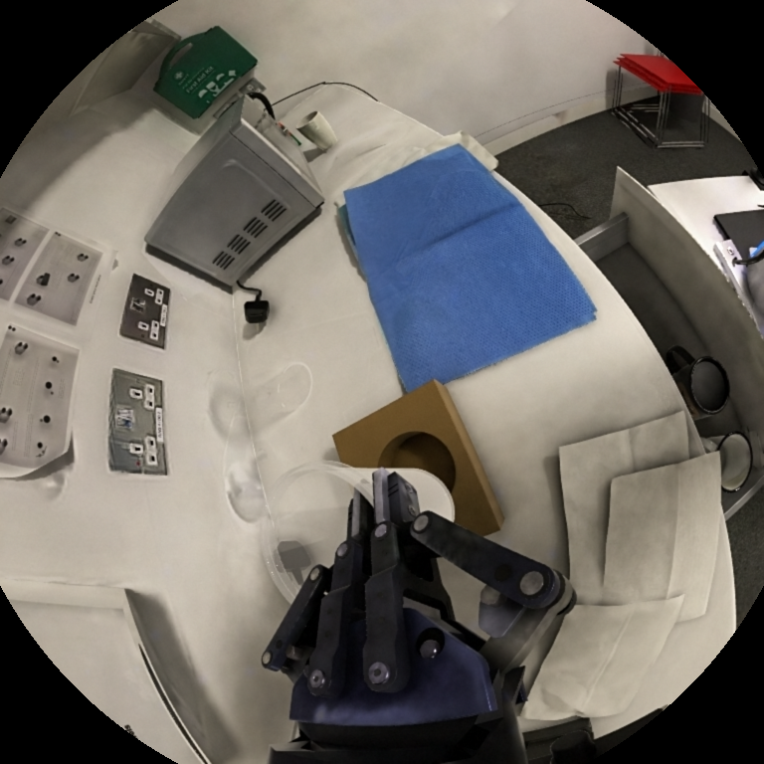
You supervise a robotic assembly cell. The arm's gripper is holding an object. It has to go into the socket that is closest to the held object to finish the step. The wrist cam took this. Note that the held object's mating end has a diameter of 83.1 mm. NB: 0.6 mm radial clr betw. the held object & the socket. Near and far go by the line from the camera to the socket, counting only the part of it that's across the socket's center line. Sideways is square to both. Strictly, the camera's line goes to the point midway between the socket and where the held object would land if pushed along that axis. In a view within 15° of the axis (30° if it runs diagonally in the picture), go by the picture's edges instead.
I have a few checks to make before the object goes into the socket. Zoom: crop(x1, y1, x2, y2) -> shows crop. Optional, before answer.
crop(300, 400, 540, 640)
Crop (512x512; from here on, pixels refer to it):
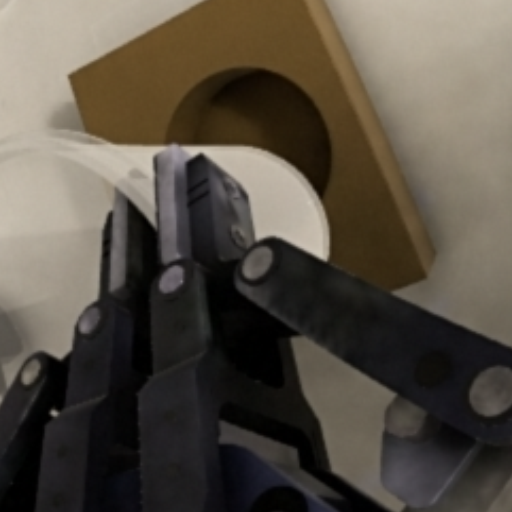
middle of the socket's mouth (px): (243, 156)
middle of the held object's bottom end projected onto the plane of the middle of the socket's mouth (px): (261, 226)
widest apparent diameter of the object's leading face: 182 px
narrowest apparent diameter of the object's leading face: 169 px
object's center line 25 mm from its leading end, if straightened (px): (213, 249)
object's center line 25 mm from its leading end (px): (213, 249)

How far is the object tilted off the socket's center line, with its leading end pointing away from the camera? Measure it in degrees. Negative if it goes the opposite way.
0
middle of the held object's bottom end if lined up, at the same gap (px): (218, 161)
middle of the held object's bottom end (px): (238, 237)
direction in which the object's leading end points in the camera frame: [0.47, 0.20, 0.86]
